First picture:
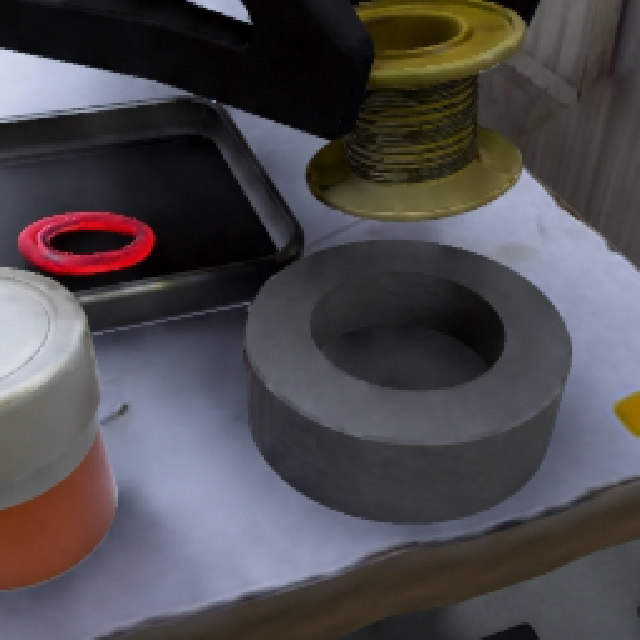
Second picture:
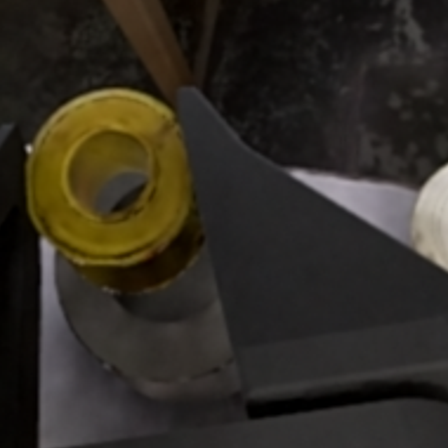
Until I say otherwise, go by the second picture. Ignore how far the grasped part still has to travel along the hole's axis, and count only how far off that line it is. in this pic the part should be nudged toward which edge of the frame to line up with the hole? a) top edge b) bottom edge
a

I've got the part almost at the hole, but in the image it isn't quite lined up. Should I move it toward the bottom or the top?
top

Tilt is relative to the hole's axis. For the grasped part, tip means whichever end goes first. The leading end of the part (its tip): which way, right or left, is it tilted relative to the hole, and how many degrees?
Left, 4°

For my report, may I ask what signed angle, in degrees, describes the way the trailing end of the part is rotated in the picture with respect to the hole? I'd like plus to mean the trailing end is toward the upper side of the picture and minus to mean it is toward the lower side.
-7°

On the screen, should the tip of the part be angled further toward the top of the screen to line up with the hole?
No

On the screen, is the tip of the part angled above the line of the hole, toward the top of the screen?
Yes
